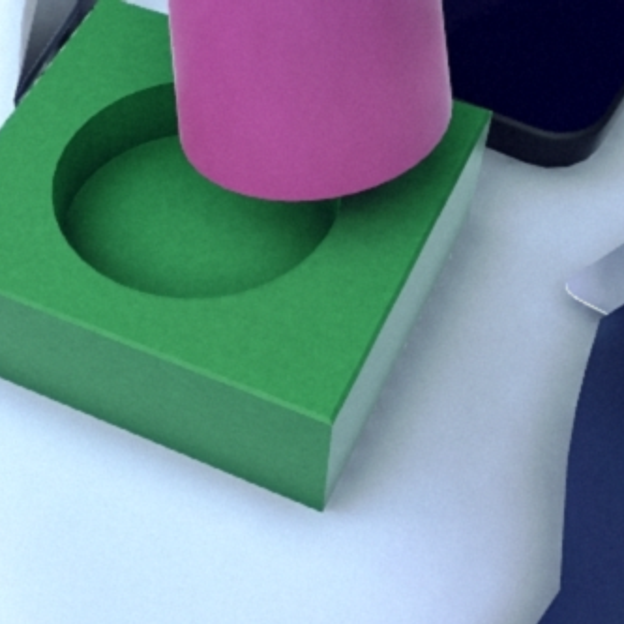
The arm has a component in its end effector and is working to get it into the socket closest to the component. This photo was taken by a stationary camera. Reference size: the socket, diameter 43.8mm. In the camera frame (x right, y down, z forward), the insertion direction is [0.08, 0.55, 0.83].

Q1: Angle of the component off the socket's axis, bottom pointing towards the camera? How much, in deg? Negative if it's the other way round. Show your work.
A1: If it were straight, the component would be seen about 45° from end-on
It's seen about 55° from end-on
Its top leans 55 - 45 = 10° farther from the camera, so its bottom points closer to the camera
Final answer: +10

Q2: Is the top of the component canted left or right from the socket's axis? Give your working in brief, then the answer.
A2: Bottom at [312, 114]
10 mm back along its center line: [307, 55]
If it were straight, that would be at [316, 63]
The difference has a component of 8.8 px left
At about 7.18 px/mm, that's 8.8 / 7.18 = 1.2 mm
Its top leans asin(1.2 / 10) = 7° that way, so its bottom points right
Final answer: left

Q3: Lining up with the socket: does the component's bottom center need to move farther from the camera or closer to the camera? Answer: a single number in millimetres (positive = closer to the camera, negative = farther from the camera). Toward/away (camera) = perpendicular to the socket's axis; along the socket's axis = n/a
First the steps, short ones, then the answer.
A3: Bottom at [312, 114], socket at [195, 182]
Gap along the axis ≈ 8.5 mm
Pushed straight in, it lands at [310, 154]
Its miss has a component of 27.0 px farther from the camera
Scale that way ≈ 4.91 px/mm
Offset = 27.0 / 4.91 = 5.5 mm
Final answer: +5.5

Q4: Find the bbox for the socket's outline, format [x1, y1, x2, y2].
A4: [52, 80, 342, 298]

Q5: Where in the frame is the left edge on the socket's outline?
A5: [52, 183]

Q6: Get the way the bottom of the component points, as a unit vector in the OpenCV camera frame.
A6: [0.19, 0.68, 0.71]
